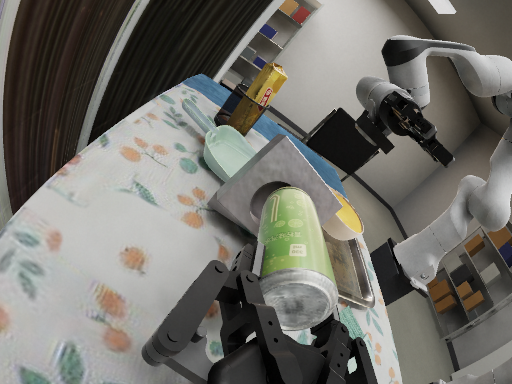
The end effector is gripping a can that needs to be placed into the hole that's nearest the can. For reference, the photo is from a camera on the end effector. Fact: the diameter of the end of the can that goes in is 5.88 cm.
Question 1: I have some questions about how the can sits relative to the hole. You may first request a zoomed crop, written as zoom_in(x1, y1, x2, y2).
zoom_in(230, 150, 430, 350)
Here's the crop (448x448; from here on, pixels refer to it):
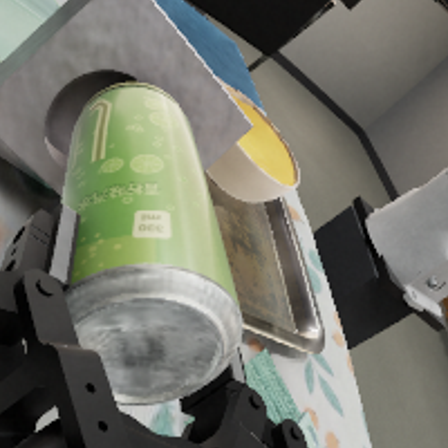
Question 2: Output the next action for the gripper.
Swing the can's tail end 14° to the right and 3° toward the top of the picture, pivoting on its leading end. Move the can 12.6 mm to the left and 1.1 mm toward the top of the picture. Then slide it straight in.
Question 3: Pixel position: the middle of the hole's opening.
(102, 127)
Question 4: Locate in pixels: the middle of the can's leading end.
(131, 134)
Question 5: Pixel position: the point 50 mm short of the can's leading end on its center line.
(134, 185)
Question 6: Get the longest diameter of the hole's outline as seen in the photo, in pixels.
117 px
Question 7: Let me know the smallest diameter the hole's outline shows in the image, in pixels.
106 px
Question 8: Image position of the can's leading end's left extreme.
(76, 131)
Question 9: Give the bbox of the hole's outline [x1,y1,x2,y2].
[44, 69, 158, 179]
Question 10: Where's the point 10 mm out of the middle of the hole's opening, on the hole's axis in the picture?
(107, 134)
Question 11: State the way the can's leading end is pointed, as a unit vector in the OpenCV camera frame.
[0.10, -0.36, 0.93]
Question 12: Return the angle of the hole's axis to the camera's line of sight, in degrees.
25°
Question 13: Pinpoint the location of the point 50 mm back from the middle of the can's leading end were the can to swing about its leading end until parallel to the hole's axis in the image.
(164, 178)
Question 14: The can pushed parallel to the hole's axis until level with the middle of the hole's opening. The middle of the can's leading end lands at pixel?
(126, 127)
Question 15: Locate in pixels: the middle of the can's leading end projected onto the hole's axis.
(107, 133)
